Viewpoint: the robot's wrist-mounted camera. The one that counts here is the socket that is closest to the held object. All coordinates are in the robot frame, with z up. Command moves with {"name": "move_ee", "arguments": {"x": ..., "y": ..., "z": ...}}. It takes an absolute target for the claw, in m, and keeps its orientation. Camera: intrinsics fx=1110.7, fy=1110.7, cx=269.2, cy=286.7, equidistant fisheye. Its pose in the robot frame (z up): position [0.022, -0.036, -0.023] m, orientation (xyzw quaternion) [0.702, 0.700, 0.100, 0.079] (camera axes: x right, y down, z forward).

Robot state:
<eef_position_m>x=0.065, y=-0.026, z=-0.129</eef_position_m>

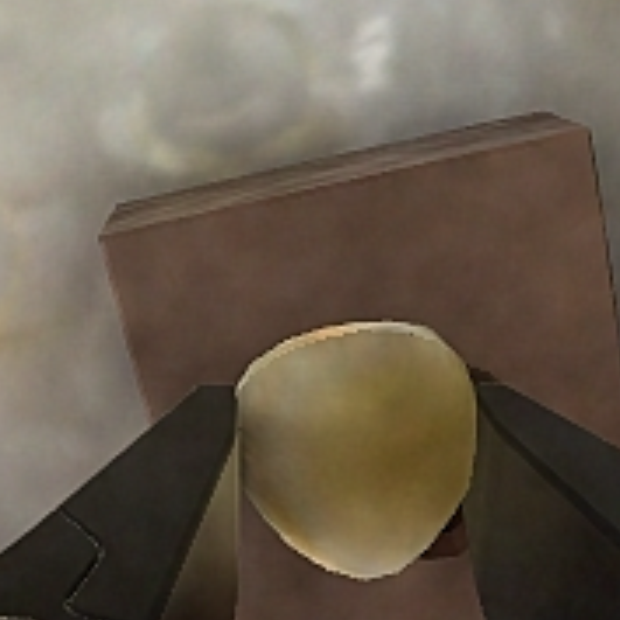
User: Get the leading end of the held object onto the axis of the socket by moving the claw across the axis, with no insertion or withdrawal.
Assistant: {"name": "move_ee", "arguments": {"x": 0.084, "y": -0.012, "z": -0.129}}
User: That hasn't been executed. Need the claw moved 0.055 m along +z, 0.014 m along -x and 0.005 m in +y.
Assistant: {"name": "move_ee", "arguments": {"x": 0.051, "y": -0.021, "z": -0.074}}
